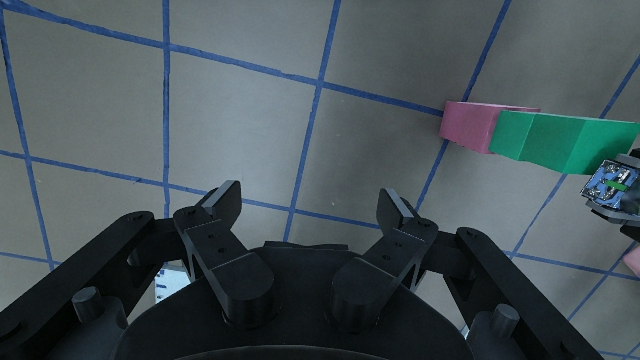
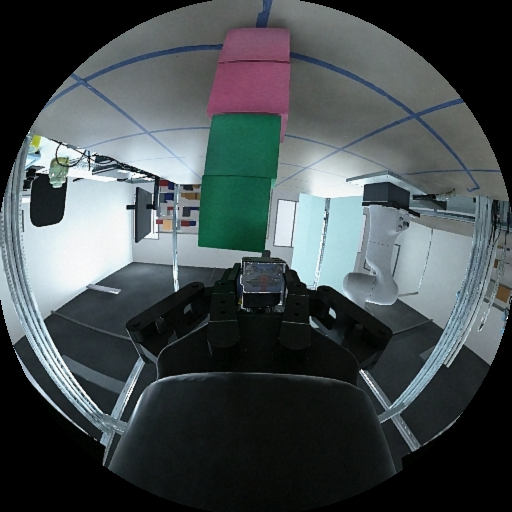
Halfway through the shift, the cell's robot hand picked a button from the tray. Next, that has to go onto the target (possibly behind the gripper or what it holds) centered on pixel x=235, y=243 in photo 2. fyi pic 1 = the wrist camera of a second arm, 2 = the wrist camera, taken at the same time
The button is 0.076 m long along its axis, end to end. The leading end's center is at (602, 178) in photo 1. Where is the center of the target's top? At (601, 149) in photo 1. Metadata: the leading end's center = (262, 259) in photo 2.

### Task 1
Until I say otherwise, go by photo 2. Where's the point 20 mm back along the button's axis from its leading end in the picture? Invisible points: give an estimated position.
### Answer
(261, 282)
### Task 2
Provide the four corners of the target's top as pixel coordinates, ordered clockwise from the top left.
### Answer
(197, 246), (216, 237), (265, 241), (264, 253)
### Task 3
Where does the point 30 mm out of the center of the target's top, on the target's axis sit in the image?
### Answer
(233, 278)
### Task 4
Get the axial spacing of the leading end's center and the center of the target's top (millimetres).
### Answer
10.6
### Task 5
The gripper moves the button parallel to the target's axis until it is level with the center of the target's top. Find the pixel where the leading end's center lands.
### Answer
(264, 246)
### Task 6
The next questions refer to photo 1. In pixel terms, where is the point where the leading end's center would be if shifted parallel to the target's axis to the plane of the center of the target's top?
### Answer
(589, 174)
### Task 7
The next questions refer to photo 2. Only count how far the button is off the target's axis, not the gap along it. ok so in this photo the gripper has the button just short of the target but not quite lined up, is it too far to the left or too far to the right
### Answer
too far to the right
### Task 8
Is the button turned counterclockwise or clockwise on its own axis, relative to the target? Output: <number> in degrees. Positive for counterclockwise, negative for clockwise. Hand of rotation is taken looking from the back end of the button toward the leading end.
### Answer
-8
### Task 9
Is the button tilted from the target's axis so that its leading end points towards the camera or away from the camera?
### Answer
away
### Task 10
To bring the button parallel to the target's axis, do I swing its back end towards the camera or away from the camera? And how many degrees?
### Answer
7° away
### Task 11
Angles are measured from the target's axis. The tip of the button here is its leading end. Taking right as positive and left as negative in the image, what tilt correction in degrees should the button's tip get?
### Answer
3°
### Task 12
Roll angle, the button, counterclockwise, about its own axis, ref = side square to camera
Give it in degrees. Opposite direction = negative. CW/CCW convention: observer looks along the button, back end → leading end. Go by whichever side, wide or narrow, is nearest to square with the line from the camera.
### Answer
-8
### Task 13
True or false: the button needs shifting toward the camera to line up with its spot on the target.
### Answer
False
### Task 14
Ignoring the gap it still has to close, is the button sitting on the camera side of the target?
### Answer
Yes
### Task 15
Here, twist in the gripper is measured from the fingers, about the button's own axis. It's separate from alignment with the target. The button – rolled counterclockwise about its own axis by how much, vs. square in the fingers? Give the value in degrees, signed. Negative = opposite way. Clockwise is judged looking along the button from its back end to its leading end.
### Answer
-7
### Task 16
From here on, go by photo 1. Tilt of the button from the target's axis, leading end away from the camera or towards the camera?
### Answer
towards
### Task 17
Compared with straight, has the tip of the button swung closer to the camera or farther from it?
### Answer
closer
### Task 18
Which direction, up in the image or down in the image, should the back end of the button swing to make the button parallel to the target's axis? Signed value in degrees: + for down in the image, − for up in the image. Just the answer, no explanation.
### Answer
-2
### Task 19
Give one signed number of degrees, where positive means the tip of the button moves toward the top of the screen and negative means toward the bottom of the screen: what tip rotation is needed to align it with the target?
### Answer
-2
